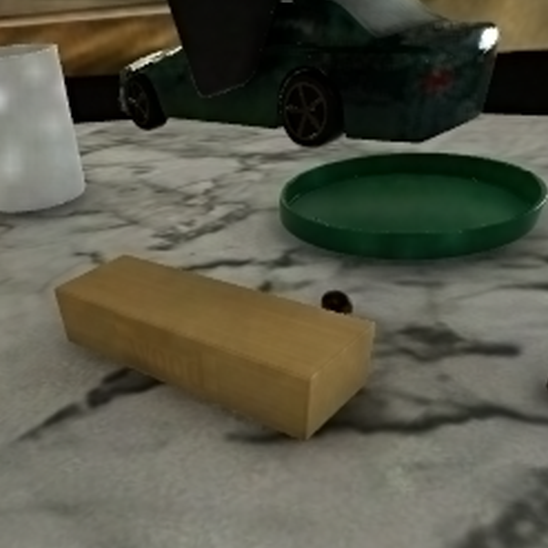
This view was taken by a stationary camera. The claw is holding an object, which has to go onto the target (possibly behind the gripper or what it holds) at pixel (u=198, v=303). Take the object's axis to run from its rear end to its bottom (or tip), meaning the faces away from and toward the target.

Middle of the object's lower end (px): x=257, y=123
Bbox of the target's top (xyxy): [50, 252, 379, 380]
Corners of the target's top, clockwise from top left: x=50, y=288, x=124, y=252, x=379, y=321, x=310, y=380
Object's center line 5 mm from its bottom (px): x=256, y=90
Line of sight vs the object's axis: 79°
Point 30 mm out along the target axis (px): x=184, y=146
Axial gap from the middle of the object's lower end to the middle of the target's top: 30.9 mm
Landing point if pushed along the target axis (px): x=257, y=282

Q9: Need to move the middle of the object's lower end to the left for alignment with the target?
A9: Yes

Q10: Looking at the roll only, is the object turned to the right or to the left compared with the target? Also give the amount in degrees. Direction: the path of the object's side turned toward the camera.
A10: 6° left

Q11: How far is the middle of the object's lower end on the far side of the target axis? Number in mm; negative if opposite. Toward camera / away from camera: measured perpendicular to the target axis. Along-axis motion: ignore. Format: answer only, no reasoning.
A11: 8.8

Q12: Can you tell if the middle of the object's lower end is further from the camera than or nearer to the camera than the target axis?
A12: Further
